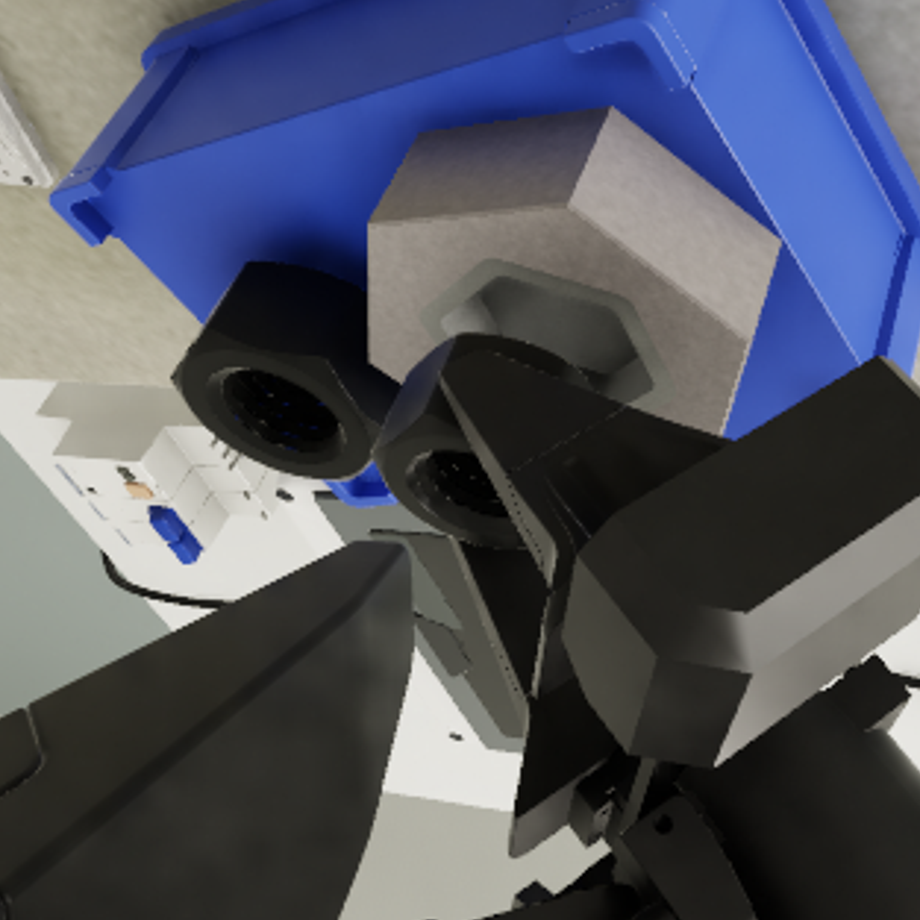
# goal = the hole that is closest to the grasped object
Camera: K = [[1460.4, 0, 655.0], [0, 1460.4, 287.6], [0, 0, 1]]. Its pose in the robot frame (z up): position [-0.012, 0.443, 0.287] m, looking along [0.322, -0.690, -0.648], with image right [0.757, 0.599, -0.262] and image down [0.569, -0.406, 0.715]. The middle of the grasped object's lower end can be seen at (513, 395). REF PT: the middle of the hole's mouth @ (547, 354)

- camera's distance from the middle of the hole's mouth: 33.0 cm
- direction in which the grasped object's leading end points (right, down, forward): [0.24, -0.72, 0.65]

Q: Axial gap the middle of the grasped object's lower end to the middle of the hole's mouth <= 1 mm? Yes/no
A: no
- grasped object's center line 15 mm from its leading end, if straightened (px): (490, 449)
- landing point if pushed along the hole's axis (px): (533, 348)

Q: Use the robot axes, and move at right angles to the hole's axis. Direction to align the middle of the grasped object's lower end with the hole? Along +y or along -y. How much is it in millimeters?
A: 1 mm +y

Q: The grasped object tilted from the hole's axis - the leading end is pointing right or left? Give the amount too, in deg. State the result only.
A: 1° left

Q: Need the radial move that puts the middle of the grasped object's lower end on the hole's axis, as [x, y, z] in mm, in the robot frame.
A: [3.2, 1.1, 0.0]

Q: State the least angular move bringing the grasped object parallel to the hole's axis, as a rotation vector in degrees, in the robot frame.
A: [0, -1, 0]
